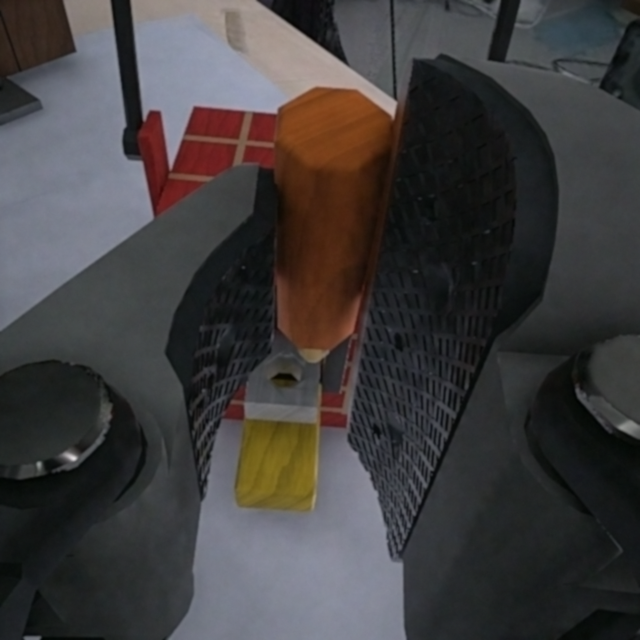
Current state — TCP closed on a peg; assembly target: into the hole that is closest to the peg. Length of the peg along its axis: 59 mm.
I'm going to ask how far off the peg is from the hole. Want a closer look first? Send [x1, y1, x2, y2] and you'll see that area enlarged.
[180, 240, 500, 560]
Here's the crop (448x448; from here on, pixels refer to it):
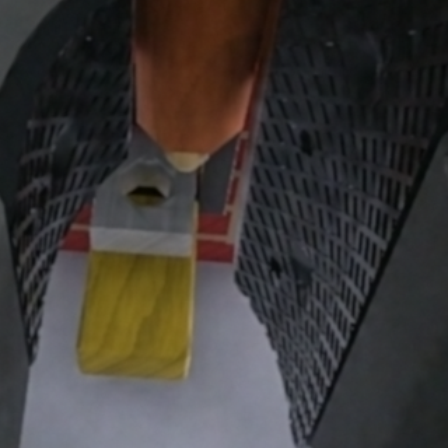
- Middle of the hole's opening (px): (146, 183)
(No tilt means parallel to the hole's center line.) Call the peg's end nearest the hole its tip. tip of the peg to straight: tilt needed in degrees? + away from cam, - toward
-10.3°
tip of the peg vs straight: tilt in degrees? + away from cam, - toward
+10.3°
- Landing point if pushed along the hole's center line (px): (179, 215)
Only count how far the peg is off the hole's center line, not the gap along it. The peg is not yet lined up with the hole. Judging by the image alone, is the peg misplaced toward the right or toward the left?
Toward the right
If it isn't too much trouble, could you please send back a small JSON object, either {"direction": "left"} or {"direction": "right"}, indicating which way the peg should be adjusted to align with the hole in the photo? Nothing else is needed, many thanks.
{"direction": "left"}
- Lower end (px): (185, 161)
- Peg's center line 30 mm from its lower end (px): (196, 44)
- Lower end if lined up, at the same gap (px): (148, 127)
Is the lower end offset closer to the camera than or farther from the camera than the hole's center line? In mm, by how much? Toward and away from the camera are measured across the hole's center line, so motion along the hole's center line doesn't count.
Closer, 5.6 mm
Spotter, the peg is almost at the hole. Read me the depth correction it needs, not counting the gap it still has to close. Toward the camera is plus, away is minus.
-5.6 mm
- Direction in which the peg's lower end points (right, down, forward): [-0.05, 0.49, 0.87]
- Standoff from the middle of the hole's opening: 14.6 mm
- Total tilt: 10.3 degrees
